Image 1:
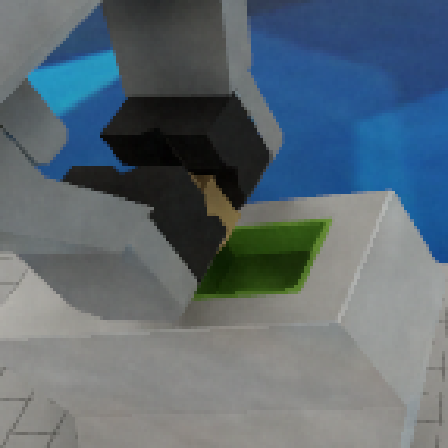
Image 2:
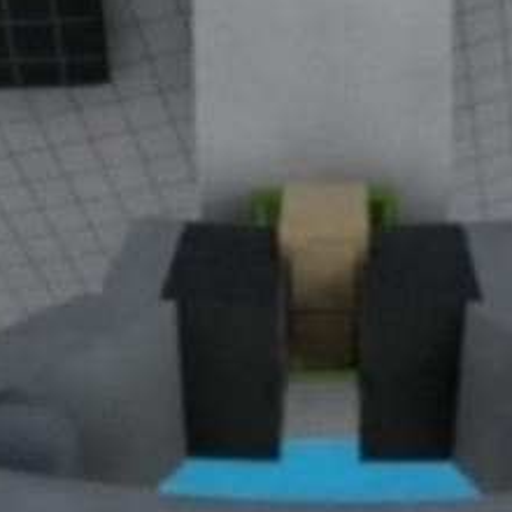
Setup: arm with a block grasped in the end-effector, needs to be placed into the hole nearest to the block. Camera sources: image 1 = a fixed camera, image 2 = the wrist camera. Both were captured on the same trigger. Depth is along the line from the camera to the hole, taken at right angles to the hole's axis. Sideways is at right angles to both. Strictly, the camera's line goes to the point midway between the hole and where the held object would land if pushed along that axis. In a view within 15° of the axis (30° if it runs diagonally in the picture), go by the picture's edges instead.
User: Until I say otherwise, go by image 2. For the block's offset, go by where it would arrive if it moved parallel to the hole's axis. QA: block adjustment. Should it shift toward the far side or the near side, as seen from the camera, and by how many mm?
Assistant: Far side, 7.7 mm

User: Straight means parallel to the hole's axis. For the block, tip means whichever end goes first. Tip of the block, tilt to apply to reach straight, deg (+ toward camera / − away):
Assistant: -5°

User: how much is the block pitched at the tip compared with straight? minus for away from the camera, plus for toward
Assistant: +5°
